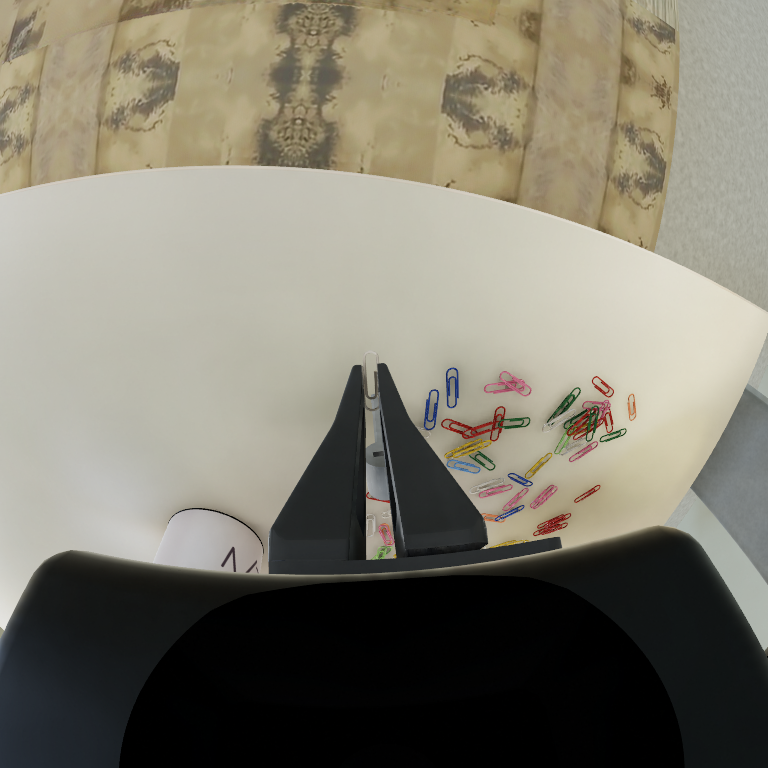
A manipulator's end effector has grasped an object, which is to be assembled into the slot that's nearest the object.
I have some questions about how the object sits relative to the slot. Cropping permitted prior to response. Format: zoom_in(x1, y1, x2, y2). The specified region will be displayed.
zoom_in(300, 330, 450, 480)
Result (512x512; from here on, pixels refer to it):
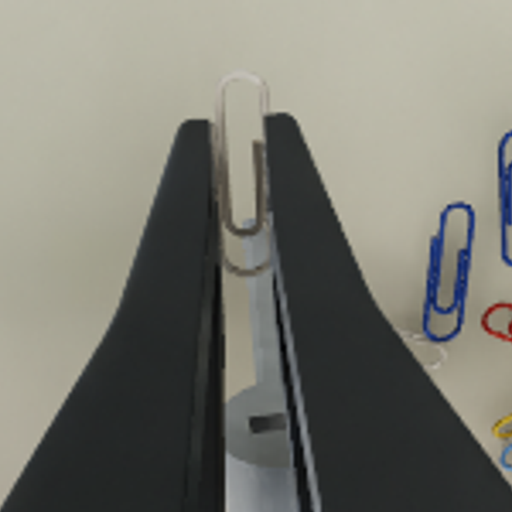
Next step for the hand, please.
Swing the object's rear end 3 deg to the left, pivoting on its leading end. Twist it 4 deg anticlockwise, as seen from its rear end. Move the object 2 mm to the right. Then guide it straight in.
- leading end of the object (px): x=248, y=276
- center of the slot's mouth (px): x=283, y=421
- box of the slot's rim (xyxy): [246, 408, 321, 433]
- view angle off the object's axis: 58 deg
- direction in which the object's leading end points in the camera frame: [0.04, 0.88, 0.47]
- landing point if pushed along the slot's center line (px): x=268, y=423
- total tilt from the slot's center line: 3 deg
